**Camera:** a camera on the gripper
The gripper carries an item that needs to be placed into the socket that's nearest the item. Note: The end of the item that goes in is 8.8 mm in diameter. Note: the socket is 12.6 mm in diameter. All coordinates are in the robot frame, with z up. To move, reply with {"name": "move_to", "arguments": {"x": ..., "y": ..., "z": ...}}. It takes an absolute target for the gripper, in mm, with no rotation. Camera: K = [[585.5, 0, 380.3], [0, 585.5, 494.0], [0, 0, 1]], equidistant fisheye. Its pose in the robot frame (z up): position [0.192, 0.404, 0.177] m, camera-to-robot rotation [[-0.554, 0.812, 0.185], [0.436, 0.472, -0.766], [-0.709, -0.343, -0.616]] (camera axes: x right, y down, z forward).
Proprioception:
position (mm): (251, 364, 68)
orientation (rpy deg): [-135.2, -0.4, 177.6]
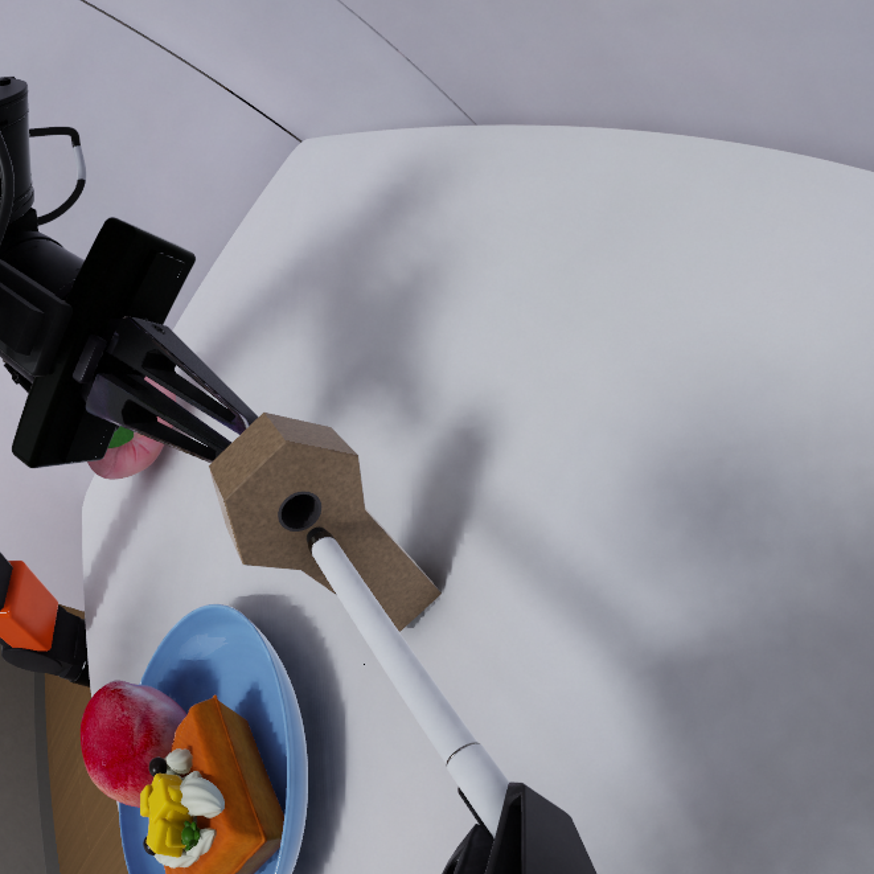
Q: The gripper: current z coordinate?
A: 68 mm
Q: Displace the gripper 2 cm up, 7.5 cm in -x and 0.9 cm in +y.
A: {"name": "move_to", "arguments": {"x": 176, "y": 373, "z": 88}}
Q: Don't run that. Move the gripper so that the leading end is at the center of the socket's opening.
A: {"name": "move_to", "arguments": {"x": 247, "y": 361, "z": 75}}
